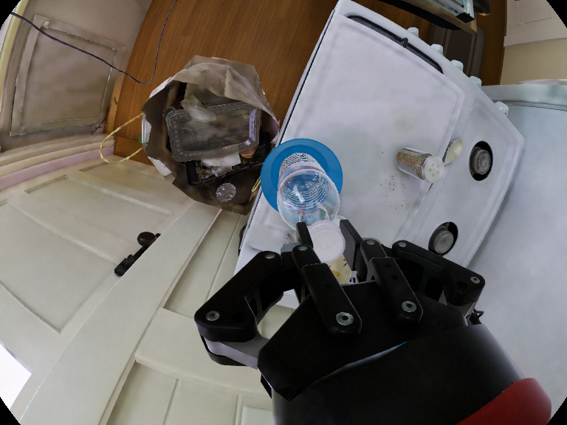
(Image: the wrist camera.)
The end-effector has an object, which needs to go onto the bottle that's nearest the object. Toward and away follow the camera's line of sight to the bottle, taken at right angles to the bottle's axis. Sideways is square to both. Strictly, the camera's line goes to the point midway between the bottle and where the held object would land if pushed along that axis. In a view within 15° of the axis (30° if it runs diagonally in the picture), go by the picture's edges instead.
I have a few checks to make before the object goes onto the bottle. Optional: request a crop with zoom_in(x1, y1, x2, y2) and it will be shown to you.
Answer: zoom_in(270, 170, 370, 270)
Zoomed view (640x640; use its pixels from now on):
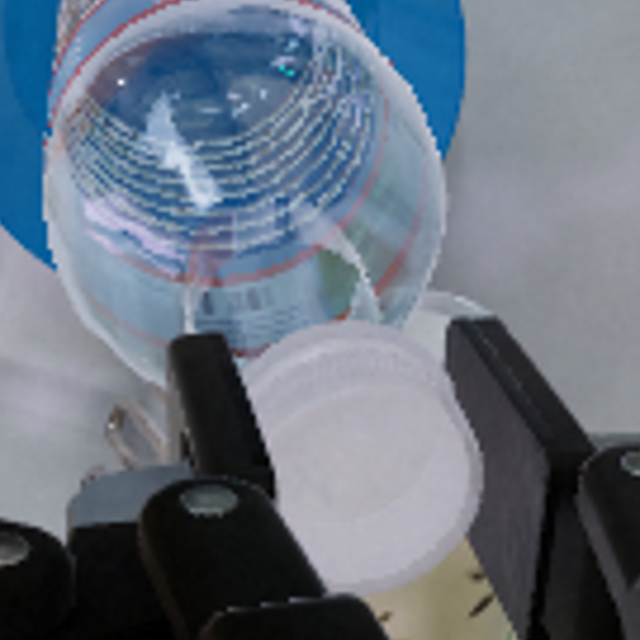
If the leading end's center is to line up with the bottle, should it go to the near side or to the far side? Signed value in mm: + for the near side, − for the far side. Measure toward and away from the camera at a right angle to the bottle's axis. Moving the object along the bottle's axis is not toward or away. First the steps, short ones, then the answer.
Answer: Leading end at (338, 434), bottle at (285, 331)
Gap along the axis ≈ 20.5 mm
Pushed straight on, it lands at (312, 359)
Its miss has a component of 35.4 px to the far side
Scale that way ≈ 7.09 px/mm
Offset = 35.4 / 7.09 = 5.0 mm
Final answer: +5.0
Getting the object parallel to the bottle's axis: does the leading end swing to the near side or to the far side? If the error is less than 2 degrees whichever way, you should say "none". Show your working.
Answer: If it were straight, the object would be seen about 29° from end-on
It's seen about 29° from end-on
Its tail end leans 29 - 29 = 0°
Final answer: none
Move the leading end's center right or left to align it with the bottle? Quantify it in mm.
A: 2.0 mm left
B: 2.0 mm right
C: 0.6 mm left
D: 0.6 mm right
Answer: A
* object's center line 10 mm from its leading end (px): (355, 475)
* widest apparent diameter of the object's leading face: 247 px
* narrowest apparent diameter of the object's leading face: 213 px
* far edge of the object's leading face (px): (370, 532)
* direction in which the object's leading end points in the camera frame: [-0.04, -0.36, 0.93]
